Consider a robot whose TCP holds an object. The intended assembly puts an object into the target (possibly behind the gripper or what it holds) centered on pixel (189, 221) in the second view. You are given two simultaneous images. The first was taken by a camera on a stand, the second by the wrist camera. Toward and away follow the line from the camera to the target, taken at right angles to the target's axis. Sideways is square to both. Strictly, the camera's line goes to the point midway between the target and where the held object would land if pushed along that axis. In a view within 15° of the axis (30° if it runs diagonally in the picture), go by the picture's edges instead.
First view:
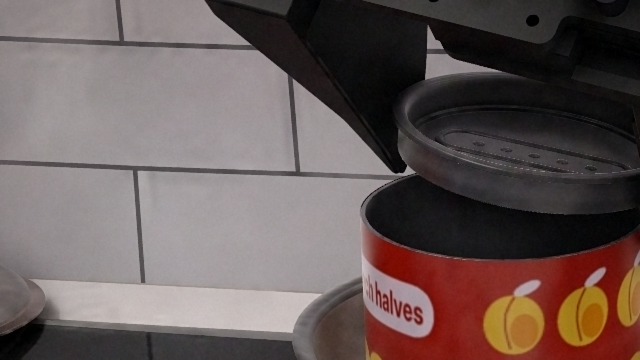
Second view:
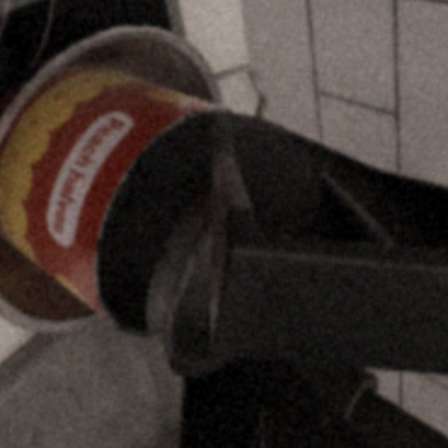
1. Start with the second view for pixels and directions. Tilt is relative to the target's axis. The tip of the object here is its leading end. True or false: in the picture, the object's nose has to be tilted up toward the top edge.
False
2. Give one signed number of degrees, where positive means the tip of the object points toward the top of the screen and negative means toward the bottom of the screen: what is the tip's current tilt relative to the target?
5
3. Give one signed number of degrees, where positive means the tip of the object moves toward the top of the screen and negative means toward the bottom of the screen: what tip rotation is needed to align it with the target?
-5
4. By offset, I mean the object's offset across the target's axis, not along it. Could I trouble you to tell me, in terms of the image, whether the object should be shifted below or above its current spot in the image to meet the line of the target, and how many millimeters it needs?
Above, 0.8 mm
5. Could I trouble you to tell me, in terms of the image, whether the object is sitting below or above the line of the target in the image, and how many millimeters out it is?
Below, 0.8 mm
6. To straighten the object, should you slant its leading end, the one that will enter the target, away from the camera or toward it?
away
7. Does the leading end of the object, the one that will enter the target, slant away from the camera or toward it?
toward
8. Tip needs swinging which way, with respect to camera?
Away from the camera.
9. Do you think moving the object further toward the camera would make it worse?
No
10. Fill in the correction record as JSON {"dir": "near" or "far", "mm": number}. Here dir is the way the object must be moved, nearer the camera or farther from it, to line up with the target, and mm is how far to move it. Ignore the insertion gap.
{"dir": "near", "mm": 7.1}
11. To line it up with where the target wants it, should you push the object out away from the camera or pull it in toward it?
Pull in
